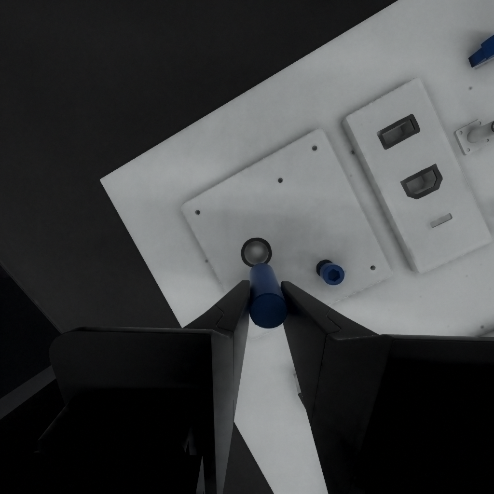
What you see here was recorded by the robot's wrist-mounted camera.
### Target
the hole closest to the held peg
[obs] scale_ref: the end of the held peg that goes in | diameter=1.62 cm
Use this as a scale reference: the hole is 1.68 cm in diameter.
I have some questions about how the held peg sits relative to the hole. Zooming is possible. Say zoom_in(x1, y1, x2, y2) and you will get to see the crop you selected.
zoom_in(210, 230, 320, 340)
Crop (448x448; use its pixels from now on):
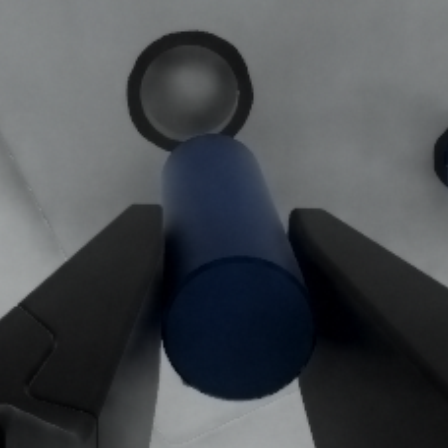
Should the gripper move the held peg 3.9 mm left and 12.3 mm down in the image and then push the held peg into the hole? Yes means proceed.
No. That move goes the wrong way. Tilt the held peg's back end 3° left and 5° up in the image, pivoting on its leading end. Shift the held peg 3.9 mm left and 12.3 mm up in the image. Then push it straight in.
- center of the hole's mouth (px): (189, 94)
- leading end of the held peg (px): (211, 182)
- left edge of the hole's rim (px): (139, 93)
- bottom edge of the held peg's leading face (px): (210, 230)
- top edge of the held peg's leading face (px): (211, 132)
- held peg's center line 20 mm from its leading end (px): (219, 226)
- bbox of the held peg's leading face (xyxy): [160, 133, 262, 230]
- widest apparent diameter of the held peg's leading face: 102 px
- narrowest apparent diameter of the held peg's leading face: 97 px
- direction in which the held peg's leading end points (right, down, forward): [0.01, -0.18, 0.98]
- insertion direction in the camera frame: [0.07, -0.10, 0.99]
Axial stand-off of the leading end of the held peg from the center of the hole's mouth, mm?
Hard to tell when looking along the axis: about 9 to 25 mm. A look from the side would settle it.
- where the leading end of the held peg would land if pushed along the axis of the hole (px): (211, 164)
